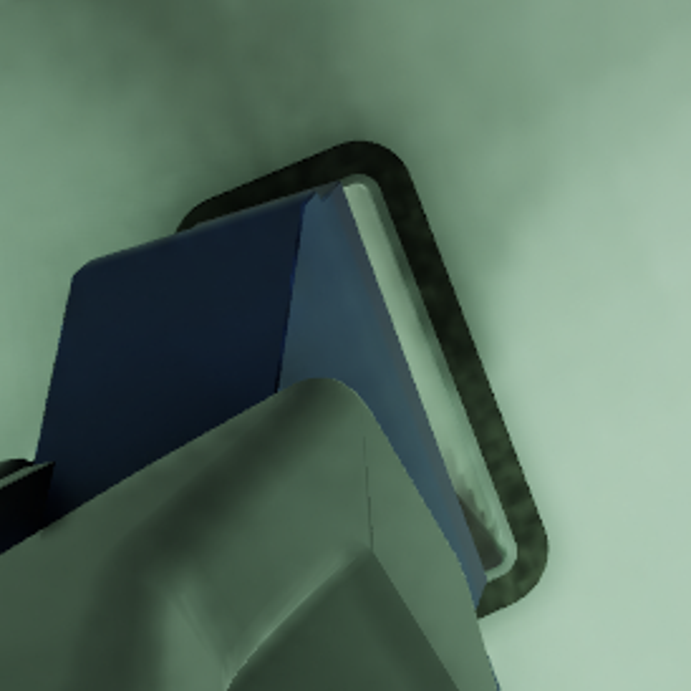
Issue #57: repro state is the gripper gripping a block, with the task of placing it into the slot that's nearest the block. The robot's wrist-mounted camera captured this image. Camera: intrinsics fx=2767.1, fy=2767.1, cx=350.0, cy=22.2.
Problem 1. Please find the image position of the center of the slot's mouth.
[362, 405]
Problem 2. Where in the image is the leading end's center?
[341, 403]
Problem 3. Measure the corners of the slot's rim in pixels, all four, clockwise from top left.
[215, 247], [359, 185], [504, 557], [365, 620]
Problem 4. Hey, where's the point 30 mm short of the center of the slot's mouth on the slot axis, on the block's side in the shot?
[548, 631]
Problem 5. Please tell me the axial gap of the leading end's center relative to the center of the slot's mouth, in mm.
8.5
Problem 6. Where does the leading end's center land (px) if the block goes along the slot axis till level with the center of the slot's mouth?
[301, 353]
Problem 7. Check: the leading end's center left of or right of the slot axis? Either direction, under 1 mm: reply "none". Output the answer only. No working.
Left
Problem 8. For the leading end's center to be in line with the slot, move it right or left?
Right
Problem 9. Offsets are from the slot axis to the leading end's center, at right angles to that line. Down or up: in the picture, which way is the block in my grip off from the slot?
up
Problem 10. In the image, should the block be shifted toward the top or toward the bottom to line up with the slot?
Toward the bottom
